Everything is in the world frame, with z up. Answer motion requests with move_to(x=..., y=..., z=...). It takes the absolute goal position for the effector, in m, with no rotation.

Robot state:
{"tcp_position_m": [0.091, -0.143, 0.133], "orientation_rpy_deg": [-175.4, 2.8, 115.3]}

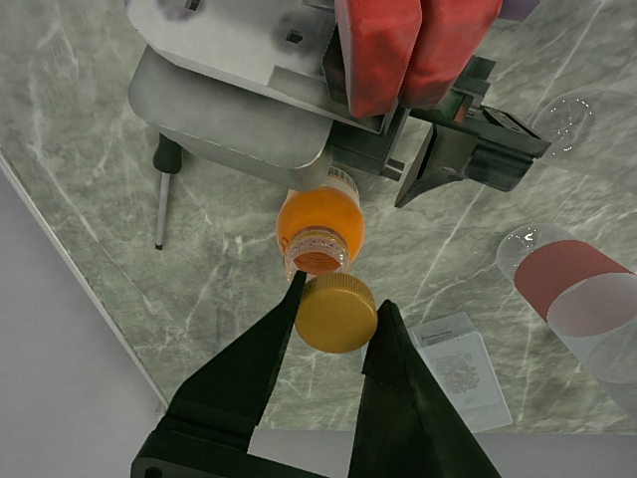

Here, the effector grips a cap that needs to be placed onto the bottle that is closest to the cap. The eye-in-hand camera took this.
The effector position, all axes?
[0.091, -0.143, 0.133]
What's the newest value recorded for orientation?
[-175.4, 2.8, 115.3]
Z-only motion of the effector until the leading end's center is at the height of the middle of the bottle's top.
move_to(x=0.091, y=-0.143, z=0.115)
